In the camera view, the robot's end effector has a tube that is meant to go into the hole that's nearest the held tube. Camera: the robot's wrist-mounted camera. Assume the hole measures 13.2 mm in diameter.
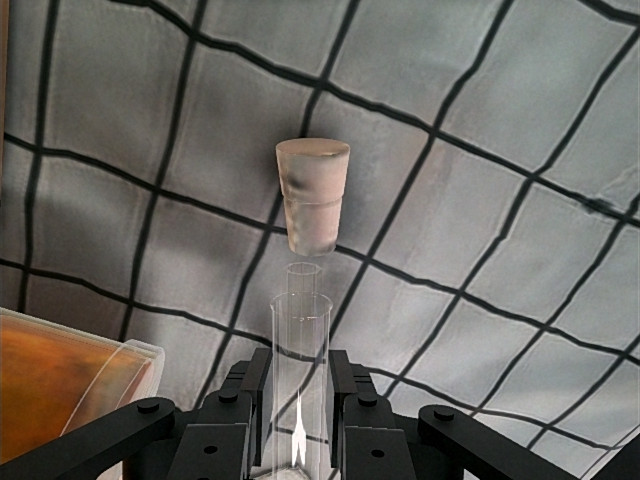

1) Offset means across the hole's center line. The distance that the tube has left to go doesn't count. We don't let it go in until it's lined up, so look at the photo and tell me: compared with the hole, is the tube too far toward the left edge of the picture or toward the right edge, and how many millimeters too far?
Toward the left edge, 3.3 mm

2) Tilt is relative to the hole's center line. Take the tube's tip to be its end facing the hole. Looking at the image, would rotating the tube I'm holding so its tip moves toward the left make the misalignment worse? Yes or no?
No

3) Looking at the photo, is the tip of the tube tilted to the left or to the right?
To the right.

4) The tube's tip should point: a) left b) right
a

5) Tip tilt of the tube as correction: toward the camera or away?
As correction, the tip should be tilted 10° toward the camera.

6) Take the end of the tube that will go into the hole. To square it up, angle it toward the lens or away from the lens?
Toward the lens

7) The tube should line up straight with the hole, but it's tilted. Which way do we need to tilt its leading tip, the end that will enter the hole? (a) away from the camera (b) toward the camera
b
